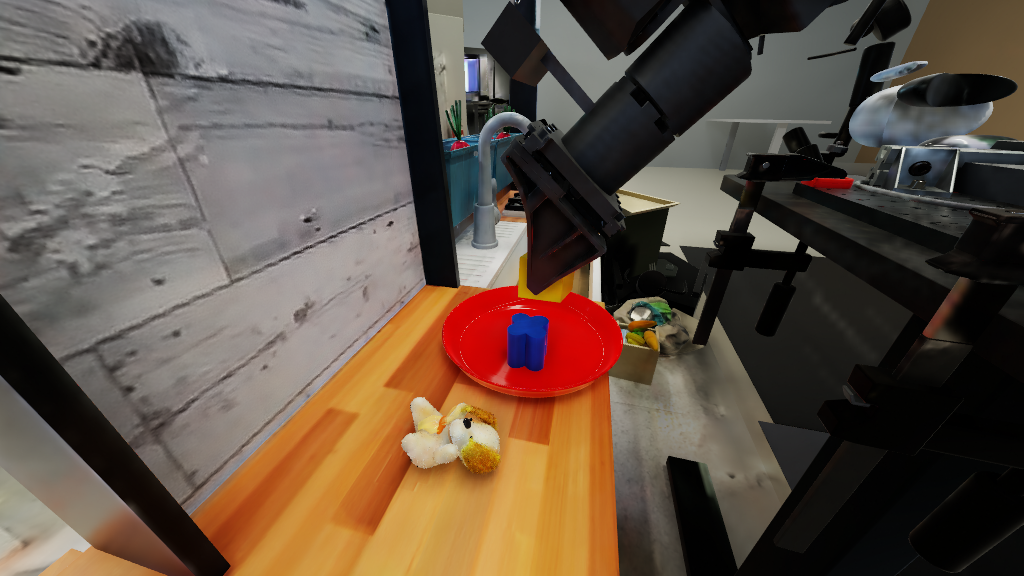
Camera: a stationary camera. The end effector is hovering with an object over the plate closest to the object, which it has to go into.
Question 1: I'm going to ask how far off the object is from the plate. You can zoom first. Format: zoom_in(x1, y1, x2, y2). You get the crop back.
zoom_in(420, 190, 800, 570)
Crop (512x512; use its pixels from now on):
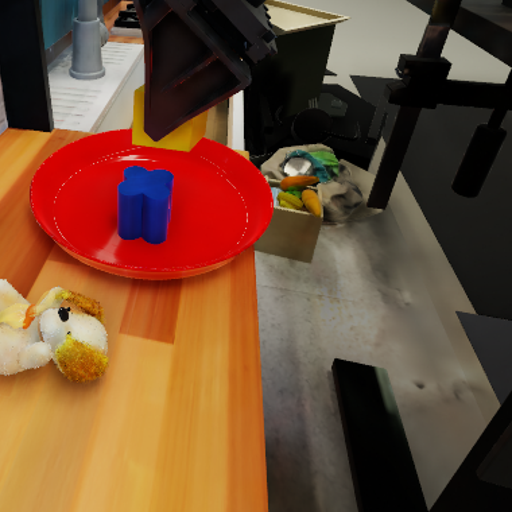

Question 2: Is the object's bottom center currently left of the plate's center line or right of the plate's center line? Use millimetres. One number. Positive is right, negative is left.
12.3

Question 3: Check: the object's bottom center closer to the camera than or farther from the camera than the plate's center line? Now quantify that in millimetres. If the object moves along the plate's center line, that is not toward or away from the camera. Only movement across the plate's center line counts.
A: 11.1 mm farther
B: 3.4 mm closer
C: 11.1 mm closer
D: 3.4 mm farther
C

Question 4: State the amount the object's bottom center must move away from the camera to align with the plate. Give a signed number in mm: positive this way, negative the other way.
11.1

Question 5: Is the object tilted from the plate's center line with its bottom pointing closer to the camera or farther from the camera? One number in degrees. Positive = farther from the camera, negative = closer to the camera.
1.0

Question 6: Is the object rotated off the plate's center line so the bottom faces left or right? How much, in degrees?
Left, 0.8°

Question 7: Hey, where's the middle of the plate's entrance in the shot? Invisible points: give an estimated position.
[150, 182]

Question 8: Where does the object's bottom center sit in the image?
[169, 139]

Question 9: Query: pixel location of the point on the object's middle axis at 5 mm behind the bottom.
[169, 133]

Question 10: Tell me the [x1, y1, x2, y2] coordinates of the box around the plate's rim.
[32, 128, 270, 267]

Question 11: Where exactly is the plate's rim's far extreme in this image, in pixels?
[154, 129]

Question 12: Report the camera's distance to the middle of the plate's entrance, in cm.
34.3 cm

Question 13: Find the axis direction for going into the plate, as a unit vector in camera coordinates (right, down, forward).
[-0.01, 0.88, 0.47]

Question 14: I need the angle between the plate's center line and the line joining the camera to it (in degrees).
55.8°

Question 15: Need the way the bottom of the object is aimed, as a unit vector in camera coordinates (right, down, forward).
[-0.02, 0.88, 0.48]

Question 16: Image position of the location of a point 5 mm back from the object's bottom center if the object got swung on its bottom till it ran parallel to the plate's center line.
[169, 133]

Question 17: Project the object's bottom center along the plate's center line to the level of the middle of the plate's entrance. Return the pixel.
[165, 191]
